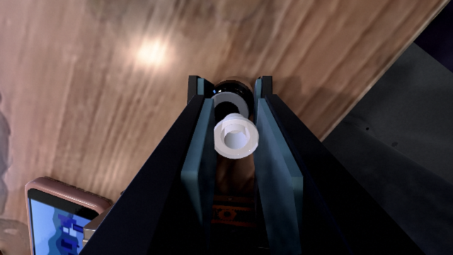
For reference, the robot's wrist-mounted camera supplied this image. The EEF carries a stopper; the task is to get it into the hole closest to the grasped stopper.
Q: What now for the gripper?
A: Tilt the stopper's rear end 8° to the left and 7° nearer to the camera, pivoting on its leading end. Shift the stopper 0.4 cm to the left and 0.2 cm nearer to the camera. Then slide it straight in.
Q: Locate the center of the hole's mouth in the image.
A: (226, 114)
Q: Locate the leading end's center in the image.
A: (234, 123)
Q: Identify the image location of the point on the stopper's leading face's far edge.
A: (231, 133)
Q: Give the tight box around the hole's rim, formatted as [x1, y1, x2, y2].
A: [214, 102, 239, 126]
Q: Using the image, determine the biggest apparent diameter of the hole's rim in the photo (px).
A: 26 px
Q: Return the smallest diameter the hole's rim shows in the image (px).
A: 24 px
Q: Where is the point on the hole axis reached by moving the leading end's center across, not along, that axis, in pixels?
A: (225, 116)
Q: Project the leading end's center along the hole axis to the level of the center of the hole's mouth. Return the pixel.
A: (234, 121)
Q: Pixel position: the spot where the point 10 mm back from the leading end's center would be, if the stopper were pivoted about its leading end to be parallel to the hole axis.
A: (232, 132)
